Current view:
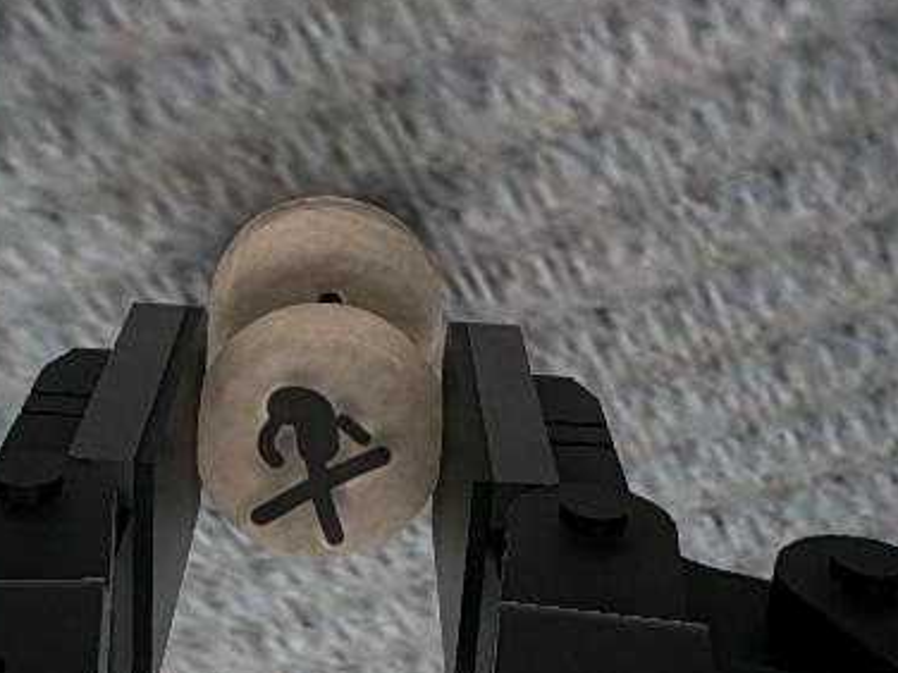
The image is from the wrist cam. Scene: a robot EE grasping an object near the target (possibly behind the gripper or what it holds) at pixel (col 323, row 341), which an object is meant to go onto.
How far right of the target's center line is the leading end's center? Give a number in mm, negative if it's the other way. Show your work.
Leading end at [322, 408], target at [323, 341]
Gap along the axis ≈ 10.3 mm
Pushed straight on, it lands at [327, 344]
Its miss has a component of 3.6 px right
Scale that way ≈ 9.44 px/mm
Offset = 3.6 / 9.44 = 0.4 mm
So: +0.4
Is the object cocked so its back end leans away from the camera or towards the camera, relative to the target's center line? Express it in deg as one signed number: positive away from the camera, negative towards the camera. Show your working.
If it were straight, the object would be seen about 42° from end-on
It's seen about 24° from end-on
Its back end leans 42 - 24 = 18° towards the camera, so its leading end points away from the camera
So: -18
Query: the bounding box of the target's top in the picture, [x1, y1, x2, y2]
[213, 251, 434, 423]
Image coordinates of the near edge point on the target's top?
[330, 250]
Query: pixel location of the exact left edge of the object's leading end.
[204, 399]
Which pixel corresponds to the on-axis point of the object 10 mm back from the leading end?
[319, 451]
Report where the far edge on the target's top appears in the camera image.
[317, 424]
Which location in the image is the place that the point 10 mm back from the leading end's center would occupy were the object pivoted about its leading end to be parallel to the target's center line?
[317, 477]
